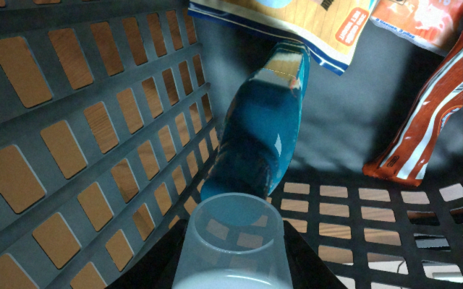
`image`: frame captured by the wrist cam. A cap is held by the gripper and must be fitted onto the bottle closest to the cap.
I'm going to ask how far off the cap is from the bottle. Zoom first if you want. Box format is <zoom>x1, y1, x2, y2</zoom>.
<zoom>160, 129, 320, 289</zoom>
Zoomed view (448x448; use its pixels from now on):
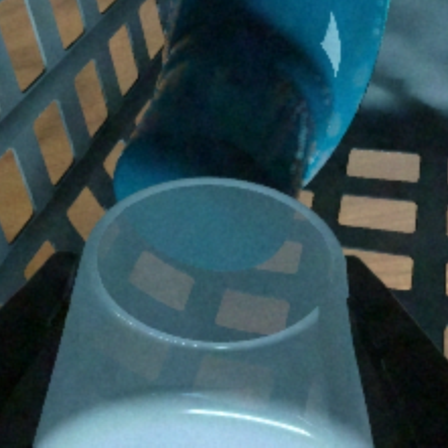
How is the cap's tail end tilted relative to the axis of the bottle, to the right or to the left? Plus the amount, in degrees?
14 degrees right
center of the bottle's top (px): (196, 210)
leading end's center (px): (213, 270)
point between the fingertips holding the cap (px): (210, 308)
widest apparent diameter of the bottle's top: 187 px
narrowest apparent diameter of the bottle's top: 128 px
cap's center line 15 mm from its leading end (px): (208, 382)
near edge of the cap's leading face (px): (251, 178)
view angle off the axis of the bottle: 48 degrees
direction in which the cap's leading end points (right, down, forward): [0.06, -0.54, 0.84]
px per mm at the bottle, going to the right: 7.3
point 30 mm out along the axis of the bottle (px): (109, 410)
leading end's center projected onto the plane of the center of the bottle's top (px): (232, 219)
